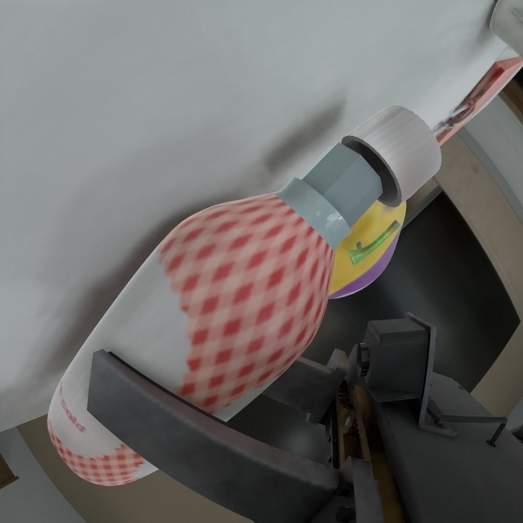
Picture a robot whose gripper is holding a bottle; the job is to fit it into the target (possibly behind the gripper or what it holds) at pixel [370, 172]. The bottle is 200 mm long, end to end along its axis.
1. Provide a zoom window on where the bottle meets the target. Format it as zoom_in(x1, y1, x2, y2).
zoom_in(190, 40, 480, 330)
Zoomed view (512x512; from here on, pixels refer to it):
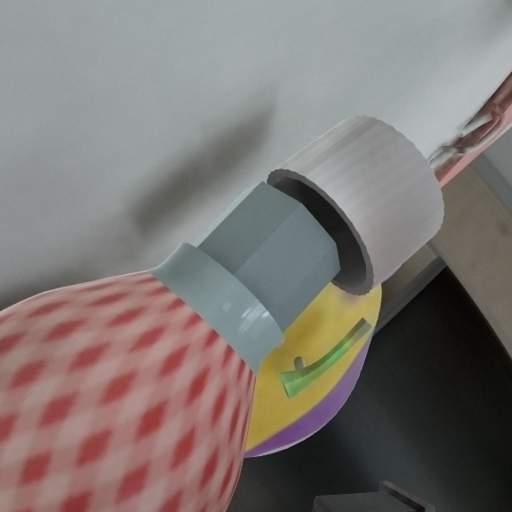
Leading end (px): (293, 227)
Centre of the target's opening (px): (318, 233)
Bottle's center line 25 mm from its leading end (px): (209, 314)
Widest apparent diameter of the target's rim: 134 px
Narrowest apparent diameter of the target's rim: 52 px
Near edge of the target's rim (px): (342, 216)
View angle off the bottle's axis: 70 deg
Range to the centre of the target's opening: 9.7 cm
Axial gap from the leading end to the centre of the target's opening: 2 mm
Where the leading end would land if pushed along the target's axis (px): (302, 220)
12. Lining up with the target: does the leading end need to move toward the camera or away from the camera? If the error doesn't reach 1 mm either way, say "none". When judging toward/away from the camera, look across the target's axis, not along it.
Toward
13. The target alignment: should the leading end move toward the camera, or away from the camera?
Toward
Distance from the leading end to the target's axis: 5 mm
